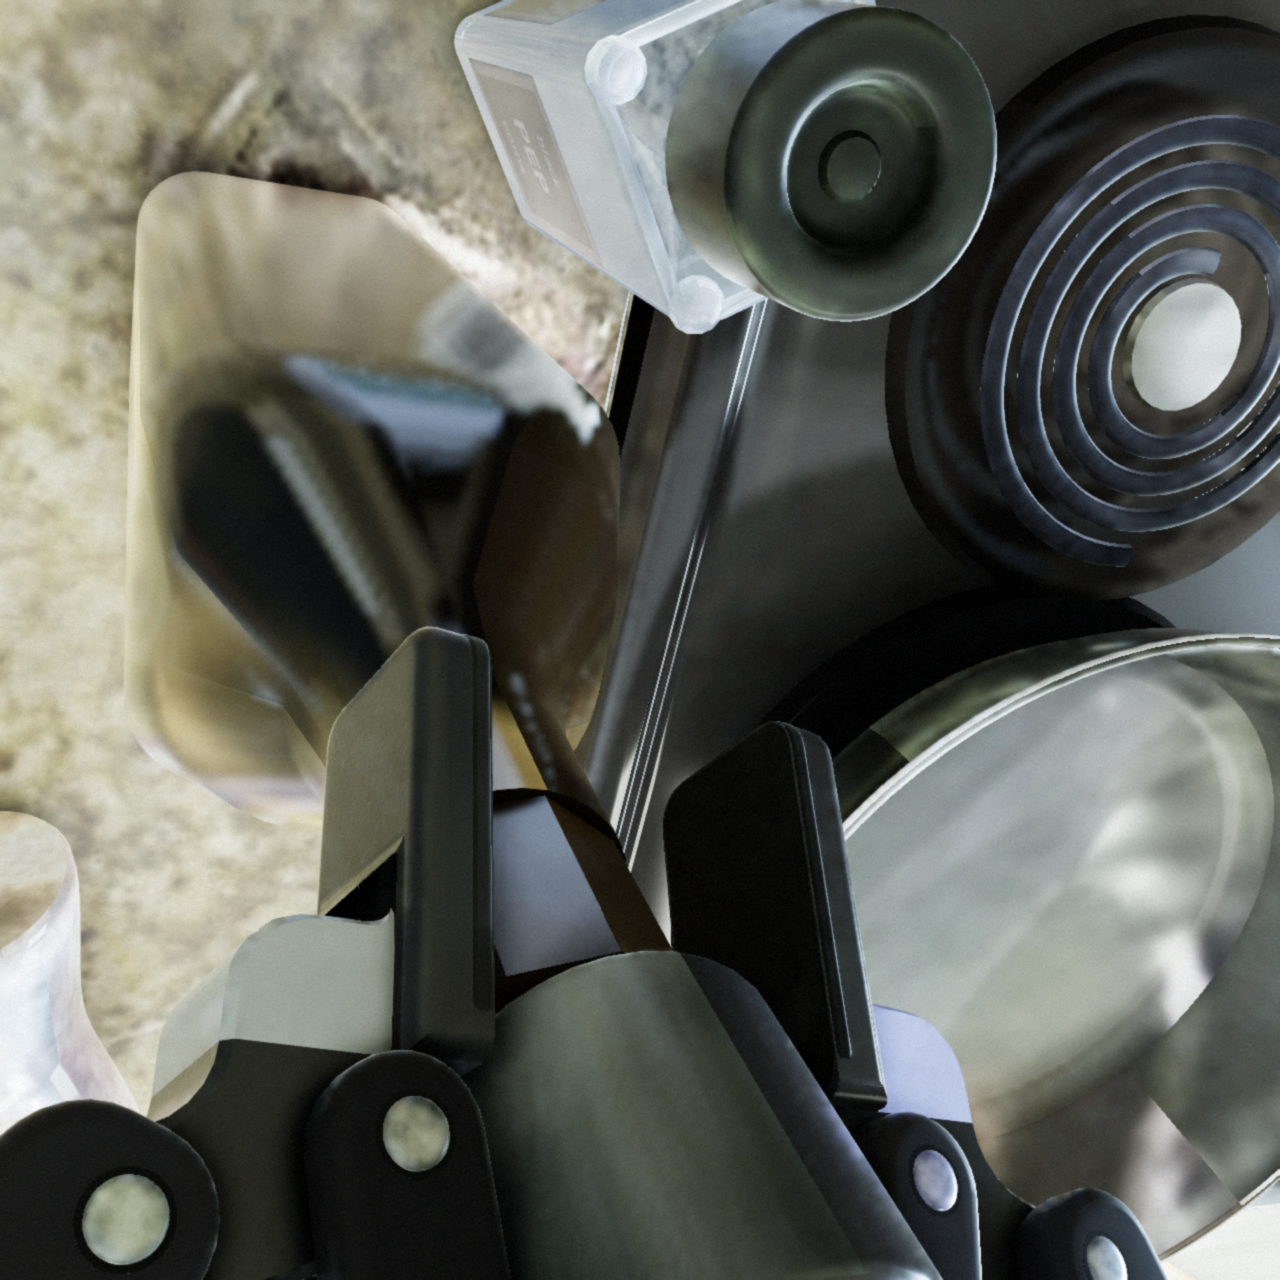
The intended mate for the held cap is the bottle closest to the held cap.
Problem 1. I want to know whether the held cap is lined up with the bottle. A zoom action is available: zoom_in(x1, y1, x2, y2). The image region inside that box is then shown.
zoom_in(270, 660, 890, 1280)
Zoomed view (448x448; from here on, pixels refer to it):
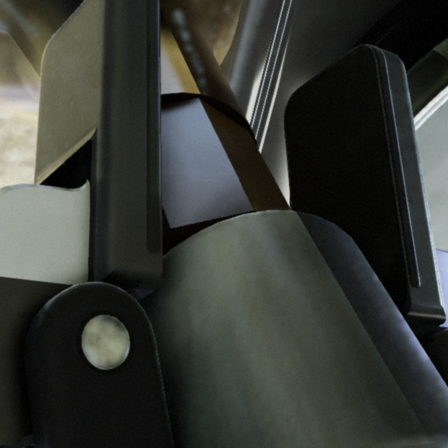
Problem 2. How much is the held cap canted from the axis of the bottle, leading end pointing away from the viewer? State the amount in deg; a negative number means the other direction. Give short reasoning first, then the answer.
Leading end at [240, 309]
10 mm back along its center line: [271, 375]
If it were straight, that would be at [267, 373]
The difference has a component of 3.4 px away from the viewer
At about 6.28 px/mm, that's 3.4 / 6.28 = 0.5 mm
Its back end leans asin(0.5 / 10) = 3° that way, so its leading end points toward the viewer
Answer: -3
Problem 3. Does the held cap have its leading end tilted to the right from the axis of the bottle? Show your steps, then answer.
Leading end at [240, 309]
10 mm back along its center line: [271, 375]
If it were straight, that would be at [267, 373]
The difference has a component of 2.5 px to the right
At about 9.32 px/mm, that's 2.5 / 9.32 = 0.3 mm
Its back end leans asin(0.3 / 10) = 2° that way, so its leading end points to the left
Answer: No
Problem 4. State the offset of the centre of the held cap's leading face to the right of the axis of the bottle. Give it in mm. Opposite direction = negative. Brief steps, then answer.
Leading end at [240, 309], bottle at [215, 298]
Gap along the axis ≈ 3.1 mm
Pushed straight on, it lands at [233, 290]
Its miss has a component of 19.0 px to the right
Scale that way ≈ 8.48 px/mm
Offset = 19.0 / 8.48 = 2.2 mm
Answer: 2.2
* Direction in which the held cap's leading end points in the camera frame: [-0.35, -0.45, 0.82]
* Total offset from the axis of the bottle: 2.2 mm
